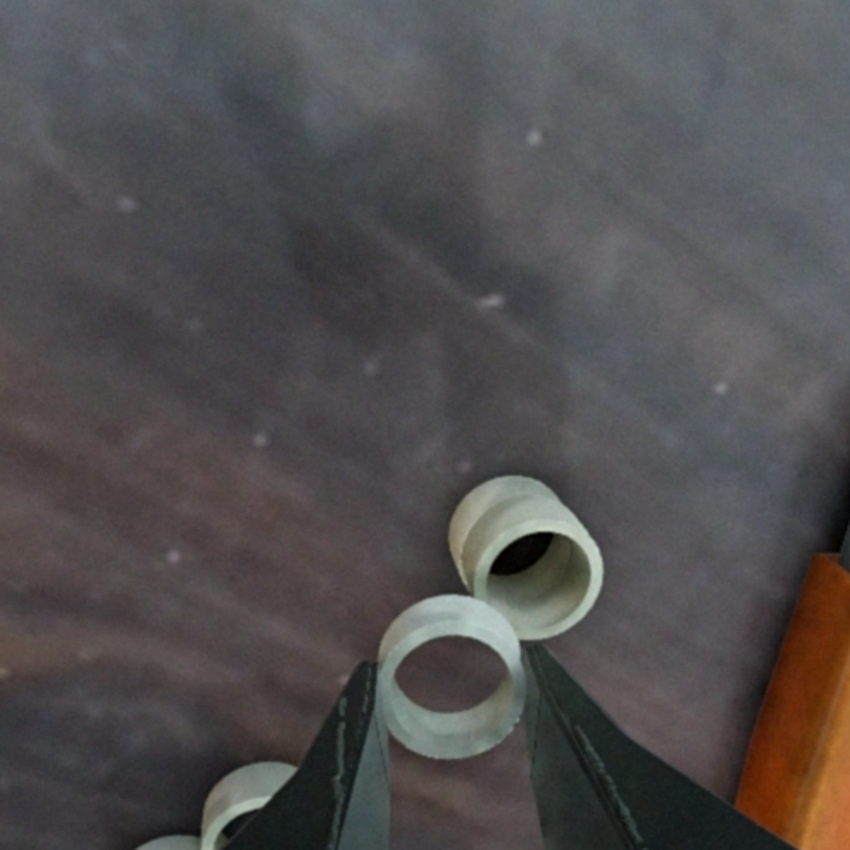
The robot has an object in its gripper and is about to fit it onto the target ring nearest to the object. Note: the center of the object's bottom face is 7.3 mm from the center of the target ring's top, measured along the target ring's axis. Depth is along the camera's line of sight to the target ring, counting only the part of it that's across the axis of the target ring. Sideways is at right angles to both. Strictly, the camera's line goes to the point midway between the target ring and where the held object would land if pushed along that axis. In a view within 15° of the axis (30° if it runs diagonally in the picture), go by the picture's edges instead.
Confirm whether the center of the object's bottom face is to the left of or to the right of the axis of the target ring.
left
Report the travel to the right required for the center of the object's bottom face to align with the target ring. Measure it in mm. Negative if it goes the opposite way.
+17
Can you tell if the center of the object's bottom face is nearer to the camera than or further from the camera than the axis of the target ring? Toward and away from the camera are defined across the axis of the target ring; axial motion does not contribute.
further
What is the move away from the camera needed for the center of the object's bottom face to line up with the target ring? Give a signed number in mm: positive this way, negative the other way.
-2
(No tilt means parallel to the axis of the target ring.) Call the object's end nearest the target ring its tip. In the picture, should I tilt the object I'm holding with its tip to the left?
Yes
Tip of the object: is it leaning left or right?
Right.
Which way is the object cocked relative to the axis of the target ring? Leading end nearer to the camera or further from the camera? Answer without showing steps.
further
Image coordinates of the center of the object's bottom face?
(449, 661)
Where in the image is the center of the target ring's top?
(539, 581)
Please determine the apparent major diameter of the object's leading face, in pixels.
142
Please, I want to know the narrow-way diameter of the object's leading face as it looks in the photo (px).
129
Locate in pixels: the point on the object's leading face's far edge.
(476, 719)
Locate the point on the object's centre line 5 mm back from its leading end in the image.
(451, 676)
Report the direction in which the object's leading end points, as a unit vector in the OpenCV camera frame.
[-0.10, -0.23, 0.97]
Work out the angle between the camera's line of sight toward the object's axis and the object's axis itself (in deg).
26
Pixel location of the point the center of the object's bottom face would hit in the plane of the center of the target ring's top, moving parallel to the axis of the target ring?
(441, 636)
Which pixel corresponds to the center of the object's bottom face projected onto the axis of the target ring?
(551, 603)
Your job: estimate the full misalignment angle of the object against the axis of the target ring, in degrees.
10
